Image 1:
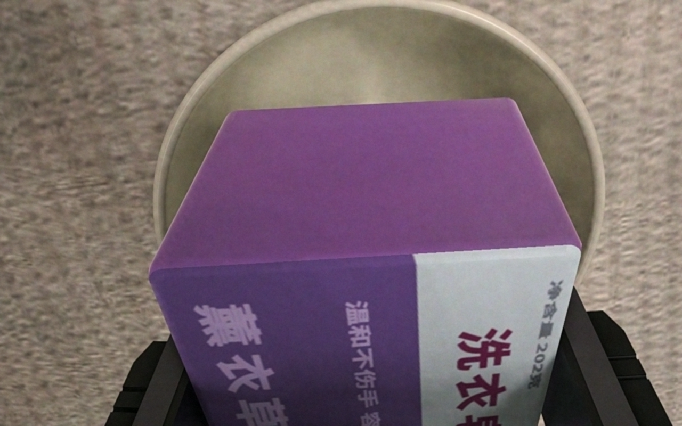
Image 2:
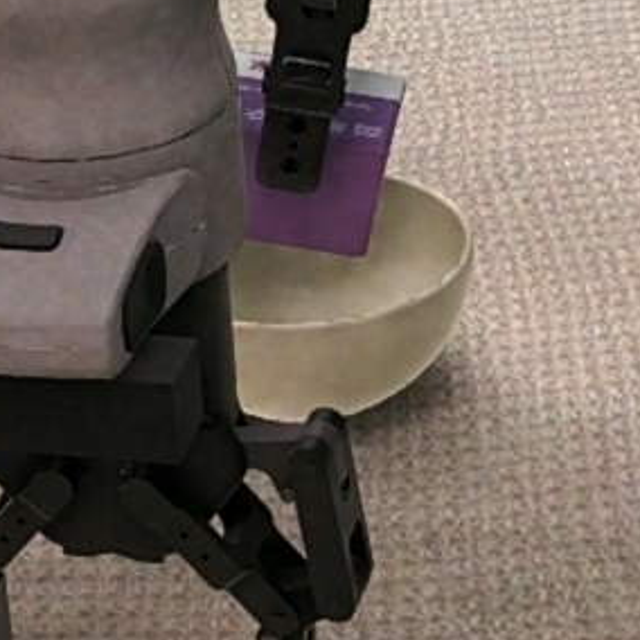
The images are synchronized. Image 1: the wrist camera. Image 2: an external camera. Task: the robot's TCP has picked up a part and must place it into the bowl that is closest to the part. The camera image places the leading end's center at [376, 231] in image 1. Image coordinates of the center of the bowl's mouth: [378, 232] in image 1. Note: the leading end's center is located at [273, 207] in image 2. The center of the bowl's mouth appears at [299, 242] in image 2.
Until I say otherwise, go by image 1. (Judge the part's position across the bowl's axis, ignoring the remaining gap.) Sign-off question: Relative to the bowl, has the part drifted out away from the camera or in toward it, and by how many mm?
In toward the camera, 8.2 mm
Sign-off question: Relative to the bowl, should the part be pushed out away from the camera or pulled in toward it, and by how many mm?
Out away from the camera, 8.2 mm
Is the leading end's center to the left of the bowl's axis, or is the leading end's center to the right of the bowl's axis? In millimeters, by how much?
0.4 mm left
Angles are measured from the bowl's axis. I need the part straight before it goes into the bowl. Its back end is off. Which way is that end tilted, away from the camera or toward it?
Away from the camera.
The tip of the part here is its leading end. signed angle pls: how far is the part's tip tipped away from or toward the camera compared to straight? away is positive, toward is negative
-12.3°
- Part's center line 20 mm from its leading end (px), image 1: [385, 291]
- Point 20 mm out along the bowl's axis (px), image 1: [384, 271]
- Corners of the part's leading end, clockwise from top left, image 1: [225, 109], [515, 82], [487, 320], [277, 338]
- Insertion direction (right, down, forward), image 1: [-0.01, -0.43, 0.90]
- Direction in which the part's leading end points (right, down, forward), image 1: [-0.04, -0.61, 0.79]
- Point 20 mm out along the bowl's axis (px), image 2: [296, 191]
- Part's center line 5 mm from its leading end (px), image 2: [275, 194]
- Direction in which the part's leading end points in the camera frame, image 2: [-0.16, 0.87, 0.46]
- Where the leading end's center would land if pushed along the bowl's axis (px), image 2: [276, 244]
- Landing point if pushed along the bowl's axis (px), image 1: [373, 205]
